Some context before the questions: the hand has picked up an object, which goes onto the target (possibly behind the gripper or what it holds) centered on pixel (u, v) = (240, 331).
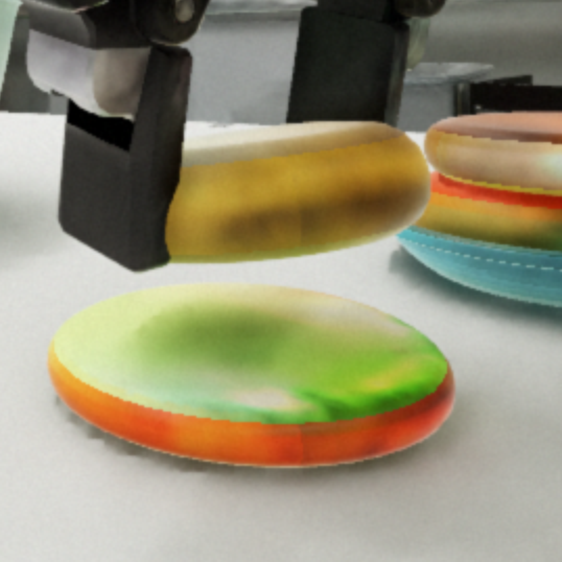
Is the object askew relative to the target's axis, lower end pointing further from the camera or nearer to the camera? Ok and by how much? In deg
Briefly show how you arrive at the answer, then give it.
If it were straight, the object would be seen about 77° from end-on
It's seen about 81° from end-on
Its upper end leans 81 - 77 = 4° further from the camera, so its lower end points nearer to the camera
So: nearer, 4°
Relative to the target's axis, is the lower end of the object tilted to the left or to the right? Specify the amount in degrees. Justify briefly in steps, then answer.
Lower end at (253, 240)
10 mm back along its center line: (244, 185)
If it were straight, that would be at (251, 186)
The difference has a component of 7.1 px to the left
At about 5.62 px/mm, that's 7.1 / 5.62 = 1.3 mm
Its upper end leans asin(1.3 / 10) = 7° that way, so its lower end points to the right
So: right, 7°
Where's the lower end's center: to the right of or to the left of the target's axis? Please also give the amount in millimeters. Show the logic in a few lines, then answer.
Lower end at (253, 240), target at (240, 331)
Gap along the axis ≈ 18.3 mm
Pushed straight on, it lands at (257, 340)
Its miss has a component of 17.0 px to the right
Scale that way ≈ 5.62 px/mm
Offset = 17.0 / 5.62 = 3.0 mm
So: right, 3.0 mm
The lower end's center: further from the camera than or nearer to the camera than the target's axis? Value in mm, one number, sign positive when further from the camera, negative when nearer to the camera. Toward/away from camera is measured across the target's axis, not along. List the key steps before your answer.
Lower end at (253, 240), target at (240, 331)
Gap along the axis ≈ 18.3 mm
Pushed straight on, it lands at (257, 340)
Its miss has a component of 7.4 px nearer to the camera
Scale that way ≈ 1.82 px/mm
Offset = 7.4 / 1.82 = 4.1 mm
So: -4.1
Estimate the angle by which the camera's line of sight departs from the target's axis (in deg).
72°
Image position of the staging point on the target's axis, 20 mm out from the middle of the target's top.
(236, 225)
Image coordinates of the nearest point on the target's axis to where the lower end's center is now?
(236, 234)
